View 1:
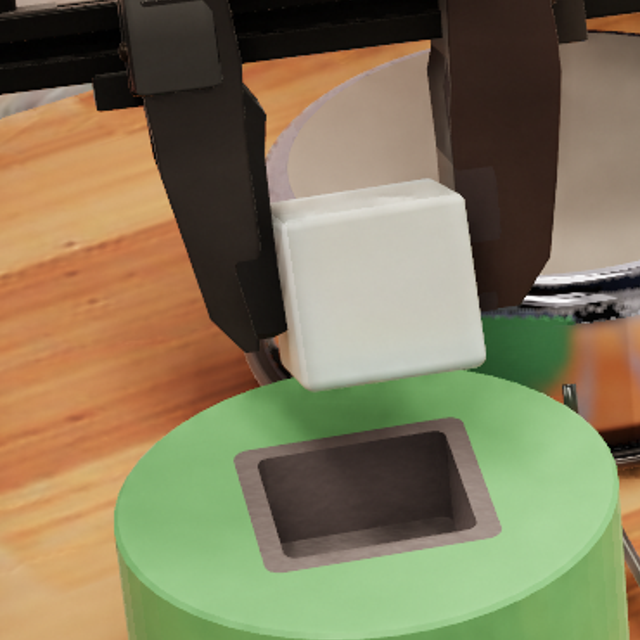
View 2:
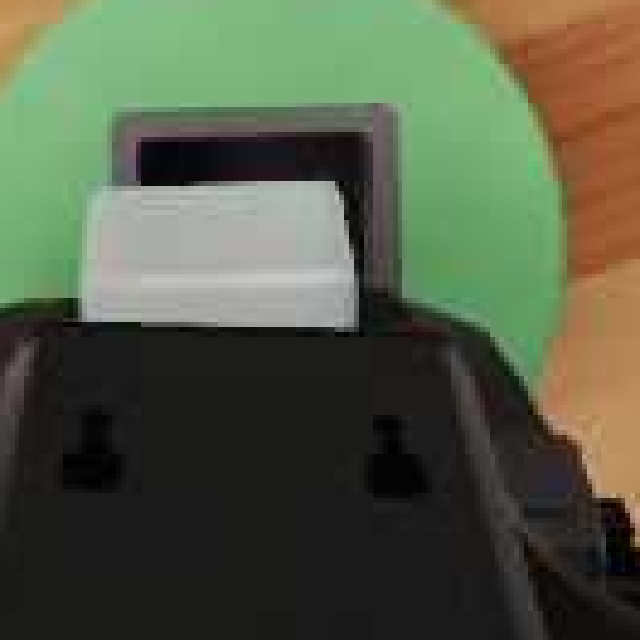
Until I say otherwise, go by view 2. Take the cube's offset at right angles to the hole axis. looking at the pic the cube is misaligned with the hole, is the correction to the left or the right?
to the right
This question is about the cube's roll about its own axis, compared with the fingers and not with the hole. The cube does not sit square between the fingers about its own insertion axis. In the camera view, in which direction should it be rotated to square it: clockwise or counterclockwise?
Clockwise
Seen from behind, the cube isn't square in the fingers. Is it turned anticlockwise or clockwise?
anticlockwise
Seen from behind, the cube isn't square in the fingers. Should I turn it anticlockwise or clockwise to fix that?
clockwise
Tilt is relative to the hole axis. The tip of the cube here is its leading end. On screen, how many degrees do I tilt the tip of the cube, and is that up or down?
21.9°, down
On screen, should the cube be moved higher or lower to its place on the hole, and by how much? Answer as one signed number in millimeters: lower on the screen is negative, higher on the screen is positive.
+4 mm
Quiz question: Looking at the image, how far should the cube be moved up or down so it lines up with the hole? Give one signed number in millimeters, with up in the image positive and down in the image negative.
+4 mm
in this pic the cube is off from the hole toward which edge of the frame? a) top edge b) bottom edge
b
